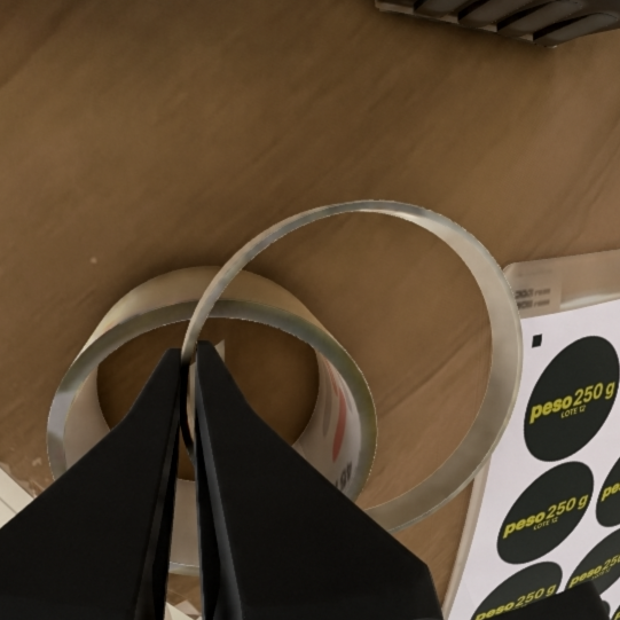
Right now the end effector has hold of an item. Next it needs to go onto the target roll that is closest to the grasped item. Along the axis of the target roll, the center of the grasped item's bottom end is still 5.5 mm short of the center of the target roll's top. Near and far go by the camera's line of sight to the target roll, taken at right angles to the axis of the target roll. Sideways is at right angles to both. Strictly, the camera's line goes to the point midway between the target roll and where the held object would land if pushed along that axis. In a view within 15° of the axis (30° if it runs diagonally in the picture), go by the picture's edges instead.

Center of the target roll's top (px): (213, 459)
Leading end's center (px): (353, 375)
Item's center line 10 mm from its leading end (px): (365, 387)
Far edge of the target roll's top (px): (264, 569)
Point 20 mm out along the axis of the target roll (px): (216, 501)
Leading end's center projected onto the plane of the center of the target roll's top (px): (346, 367)
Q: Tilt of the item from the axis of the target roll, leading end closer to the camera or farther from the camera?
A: Farther
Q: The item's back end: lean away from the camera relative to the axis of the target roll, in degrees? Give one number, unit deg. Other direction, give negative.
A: -4.4
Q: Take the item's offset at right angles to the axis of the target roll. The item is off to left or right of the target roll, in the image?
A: Right
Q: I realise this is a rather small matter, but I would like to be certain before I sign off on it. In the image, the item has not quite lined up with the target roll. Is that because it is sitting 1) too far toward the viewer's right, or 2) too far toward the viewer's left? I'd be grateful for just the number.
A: 1
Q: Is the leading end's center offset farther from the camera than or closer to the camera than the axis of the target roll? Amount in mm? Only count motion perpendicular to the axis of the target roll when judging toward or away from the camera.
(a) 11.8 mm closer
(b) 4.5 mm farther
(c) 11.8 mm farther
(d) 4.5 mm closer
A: a
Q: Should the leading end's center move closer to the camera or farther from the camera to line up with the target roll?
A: Farther
